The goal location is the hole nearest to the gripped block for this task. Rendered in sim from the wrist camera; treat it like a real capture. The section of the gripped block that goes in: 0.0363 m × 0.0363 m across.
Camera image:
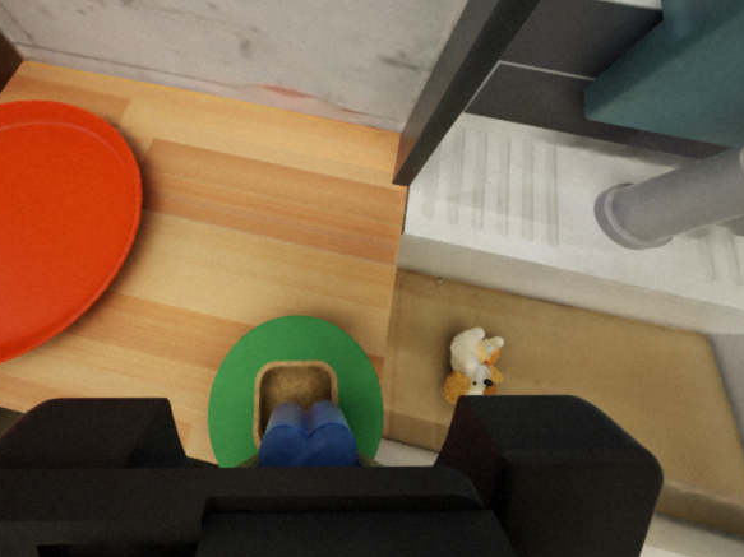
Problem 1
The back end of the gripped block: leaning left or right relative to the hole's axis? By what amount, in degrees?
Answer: 0°
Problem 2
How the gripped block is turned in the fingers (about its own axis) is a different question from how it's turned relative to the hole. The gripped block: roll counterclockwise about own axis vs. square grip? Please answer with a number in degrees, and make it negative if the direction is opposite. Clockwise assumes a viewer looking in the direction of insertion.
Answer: 2
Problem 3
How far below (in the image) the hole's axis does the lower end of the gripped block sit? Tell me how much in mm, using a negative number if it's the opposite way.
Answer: 14.9
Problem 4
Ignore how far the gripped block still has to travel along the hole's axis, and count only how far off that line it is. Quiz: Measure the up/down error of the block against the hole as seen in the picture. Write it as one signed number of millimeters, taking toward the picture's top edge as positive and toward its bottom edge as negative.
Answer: -14.9 mm
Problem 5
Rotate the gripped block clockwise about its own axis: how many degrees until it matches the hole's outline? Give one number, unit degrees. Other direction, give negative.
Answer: 1
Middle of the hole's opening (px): (296,406)
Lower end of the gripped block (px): (307,443)
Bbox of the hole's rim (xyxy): [257, 365, 334, 451]
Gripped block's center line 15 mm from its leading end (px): (307,456)
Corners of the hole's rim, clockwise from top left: (260,366), (332,365), (334,449), (257,451)
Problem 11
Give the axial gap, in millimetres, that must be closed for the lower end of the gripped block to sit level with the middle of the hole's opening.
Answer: Unclear from nearly end-on: about 0 to 18 mm. A look from the side would help.
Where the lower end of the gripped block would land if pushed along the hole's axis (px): (307,441)
